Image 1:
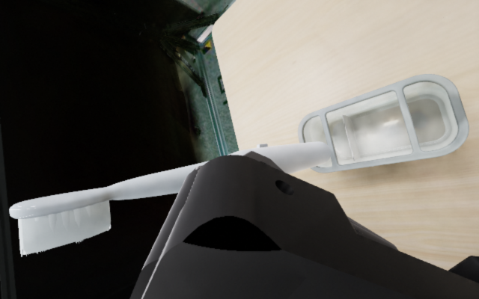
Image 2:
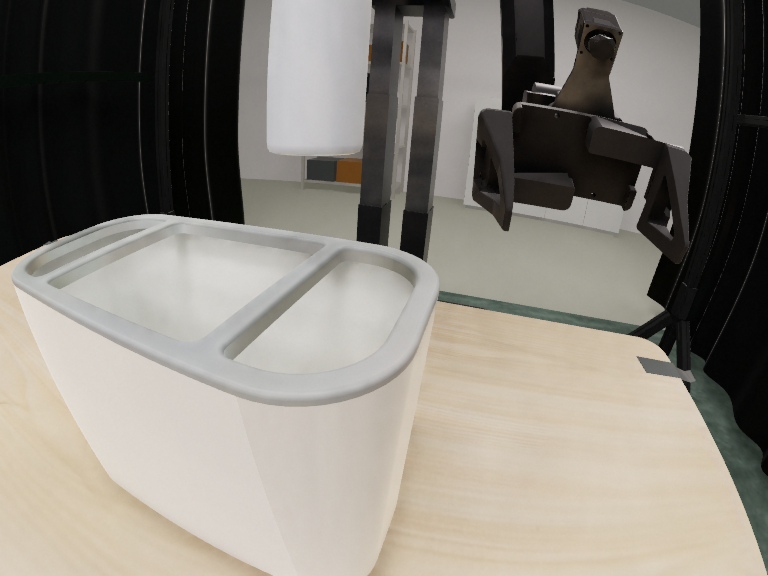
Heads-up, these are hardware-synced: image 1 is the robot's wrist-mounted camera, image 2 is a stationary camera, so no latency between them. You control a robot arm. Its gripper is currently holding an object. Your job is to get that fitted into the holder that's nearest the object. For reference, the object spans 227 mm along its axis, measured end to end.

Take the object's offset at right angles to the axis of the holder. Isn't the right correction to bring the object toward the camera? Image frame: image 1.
No

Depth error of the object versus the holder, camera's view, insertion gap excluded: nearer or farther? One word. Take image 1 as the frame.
nearer

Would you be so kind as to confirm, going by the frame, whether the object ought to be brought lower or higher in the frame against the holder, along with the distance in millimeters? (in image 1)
Higher, 11.9 mm

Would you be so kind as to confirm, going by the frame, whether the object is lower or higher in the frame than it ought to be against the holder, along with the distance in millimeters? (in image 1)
Lower, 11.9 mm

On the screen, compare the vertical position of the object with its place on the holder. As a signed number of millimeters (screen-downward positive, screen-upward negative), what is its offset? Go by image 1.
+11.9 mm
